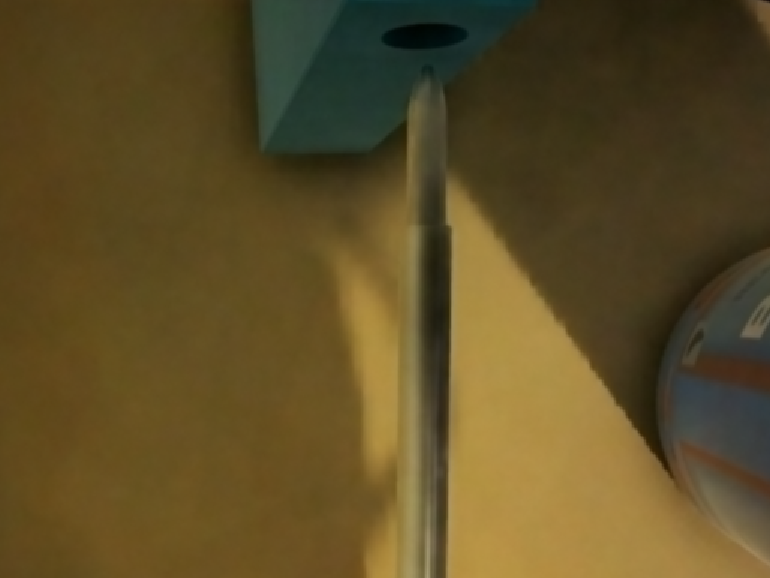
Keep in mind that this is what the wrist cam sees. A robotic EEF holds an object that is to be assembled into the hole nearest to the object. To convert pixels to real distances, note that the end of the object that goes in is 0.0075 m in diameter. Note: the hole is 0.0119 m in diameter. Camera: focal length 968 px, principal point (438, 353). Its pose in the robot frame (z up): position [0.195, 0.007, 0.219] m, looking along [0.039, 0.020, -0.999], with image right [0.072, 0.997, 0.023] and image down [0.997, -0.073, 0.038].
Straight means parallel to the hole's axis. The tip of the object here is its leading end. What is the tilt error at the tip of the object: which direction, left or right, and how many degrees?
Right, 4°
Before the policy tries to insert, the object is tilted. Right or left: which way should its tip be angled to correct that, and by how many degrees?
Left, 4 degrees
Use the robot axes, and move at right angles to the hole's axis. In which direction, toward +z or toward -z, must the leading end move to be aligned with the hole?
+z
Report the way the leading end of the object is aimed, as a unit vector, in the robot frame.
[-0.99, 0.08, 0.07]
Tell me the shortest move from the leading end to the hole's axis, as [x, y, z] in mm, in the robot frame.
[0.0, -0.3, 4.5]
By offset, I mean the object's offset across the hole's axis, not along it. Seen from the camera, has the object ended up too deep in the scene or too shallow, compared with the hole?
Too deep
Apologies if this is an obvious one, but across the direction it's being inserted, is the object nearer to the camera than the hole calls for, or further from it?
further
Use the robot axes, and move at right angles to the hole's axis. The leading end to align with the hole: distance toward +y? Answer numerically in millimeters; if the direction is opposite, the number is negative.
-0.3
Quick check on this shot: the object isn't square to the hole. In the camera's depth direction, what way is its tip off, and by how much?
Toward the camera, 4°
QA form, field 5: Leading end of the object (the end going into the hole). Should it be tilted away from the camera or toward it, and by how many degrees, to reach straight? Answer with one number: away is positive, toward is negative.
4°
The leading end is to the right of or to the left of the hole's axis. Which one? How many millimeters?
Right, 0.2 mm
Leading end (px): (428, 65)
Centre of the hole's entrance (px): (424, 37)
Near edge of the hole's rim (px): (423, 23)
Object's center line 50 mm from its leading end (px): (423, 420)
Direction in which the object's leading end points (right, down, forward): [0.01, -0.99, -0.11]
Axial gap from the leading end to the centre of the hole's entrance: 2.7 mm
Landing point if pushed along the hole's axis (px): (426, 46)
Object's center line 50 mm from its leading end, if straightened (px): (447, 423)
